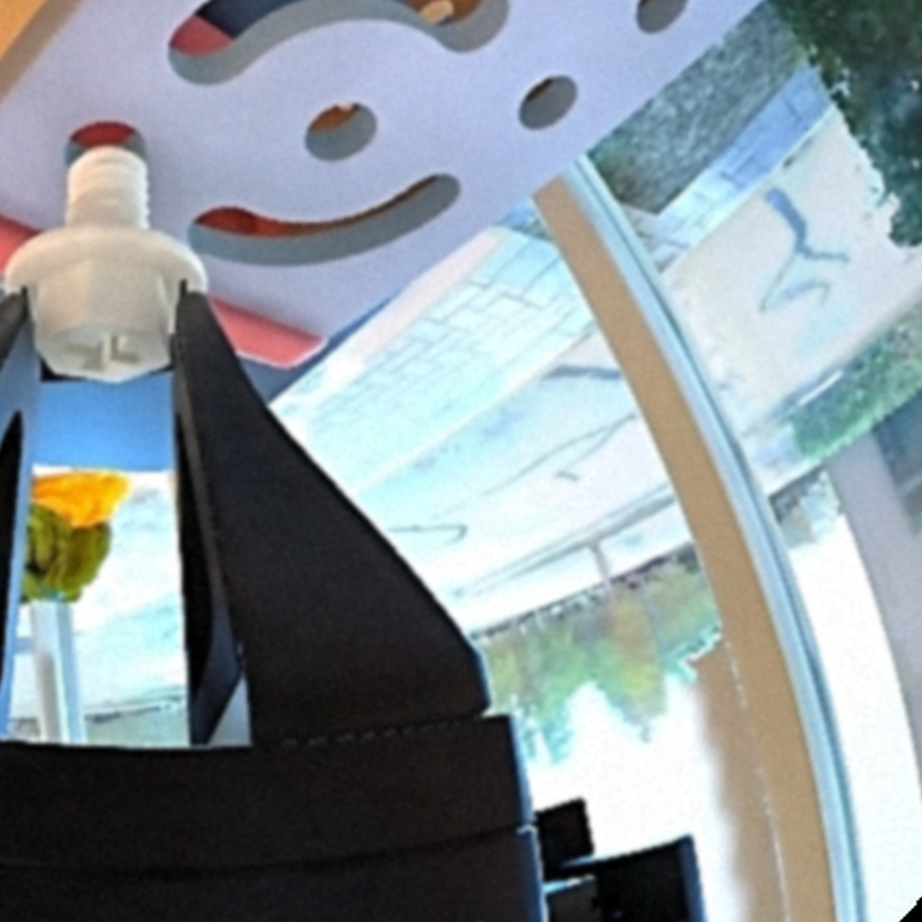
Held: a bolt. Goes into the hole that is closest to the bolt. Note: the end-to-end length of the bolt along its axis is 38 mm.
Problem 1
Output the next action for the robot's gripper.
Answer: Tilt the bolt's back end 7° right and 3° toward the camera, pivoting on its leading end. Move the bolt 0.6 mm left. Then guide it straight in.
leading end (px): [110, 165]
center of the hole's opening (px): [105, 152]
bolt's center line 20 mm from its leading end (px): [108, 255]
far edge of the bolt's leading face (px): [113, 187]
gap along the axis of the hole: 4.0 mm
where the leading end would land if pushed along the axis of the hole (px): [108, 150]
